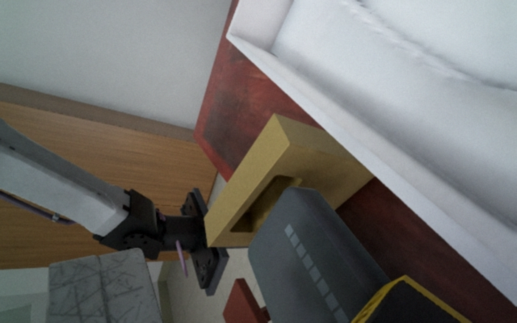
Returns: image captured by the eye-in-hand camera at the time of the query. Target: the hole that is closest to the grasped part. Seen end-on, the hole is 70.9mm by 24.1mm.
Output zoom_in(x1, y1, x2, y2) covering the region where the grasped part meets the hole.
zoom_in(160, 73, 410, 323)
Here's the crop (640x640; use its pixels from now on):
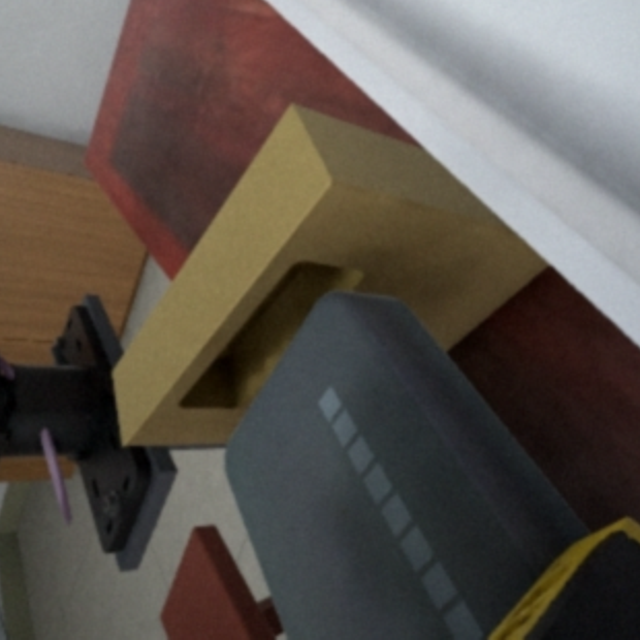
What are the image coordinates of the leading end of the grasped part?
[299, 374]
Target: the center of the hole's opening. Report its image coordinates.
[264, 345]
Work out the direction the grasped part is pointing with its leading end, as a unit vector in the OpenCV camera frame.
[-0.36, -0.59, 0.72]
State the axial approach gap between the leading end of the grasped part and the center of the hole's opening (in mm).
11
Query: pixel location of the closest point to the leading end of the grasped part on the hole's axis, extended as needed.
[275, 378]
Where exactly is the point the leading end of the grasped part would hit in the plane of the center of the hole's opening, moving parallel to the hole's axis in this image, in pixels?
[287, 341]
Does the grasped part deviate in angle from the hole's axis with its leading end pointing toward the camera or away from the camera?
away
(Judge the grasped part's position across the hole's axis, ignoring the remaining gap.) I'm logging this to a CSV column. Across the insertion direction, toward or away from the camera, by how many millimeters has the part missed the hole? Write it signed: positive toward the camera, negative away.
-3
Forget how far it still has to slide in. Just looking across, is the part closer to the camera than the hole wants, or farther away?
farther away
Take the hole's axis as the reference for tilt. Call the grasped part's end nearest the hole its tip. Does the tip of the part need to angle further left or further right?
Further right
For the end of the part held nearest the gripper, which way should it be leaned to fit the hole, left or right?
left
